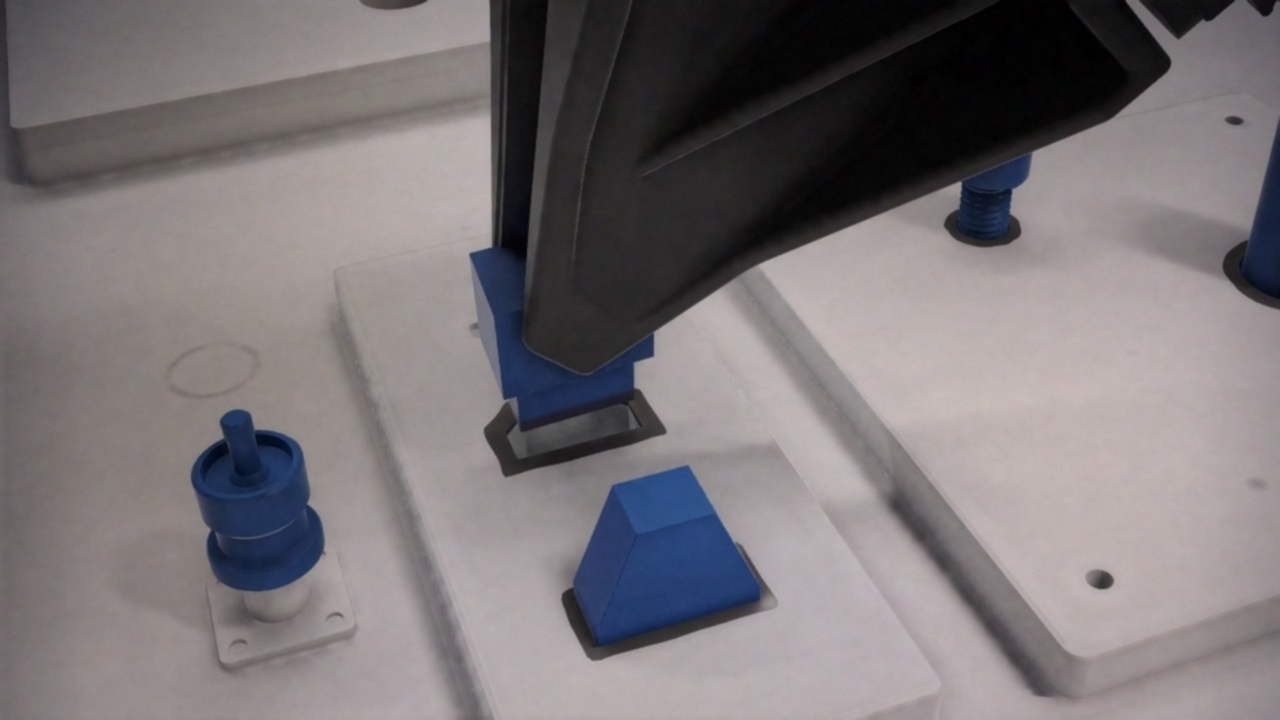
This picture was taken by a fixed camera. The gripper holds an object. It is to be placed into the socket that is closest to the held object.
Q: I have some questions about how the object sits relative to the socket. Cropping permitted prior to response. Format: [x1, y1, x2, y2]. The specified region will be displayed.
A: [460, 330, 680, 550]
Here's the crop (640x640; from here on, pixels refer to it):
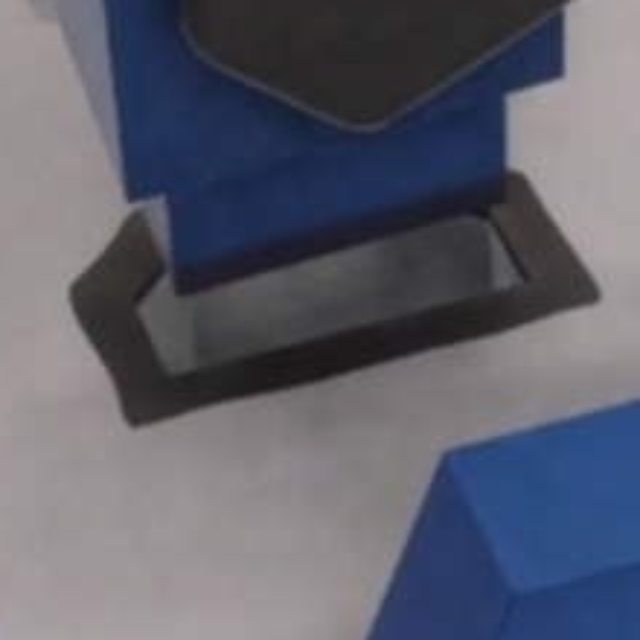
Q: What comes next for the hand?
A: Tilt the object's top 12 deg further from the camera, pivoting on its bottom. Then push it straight in.
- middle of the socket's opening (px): (320, 268)
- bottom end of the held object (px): (319, 191)
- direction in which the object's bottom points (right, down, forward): [0.01, 0.65, 0.76]
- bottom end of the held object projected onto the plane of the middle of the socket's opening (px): (325, 267)
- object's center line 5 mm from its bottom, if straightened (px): (312, 109)
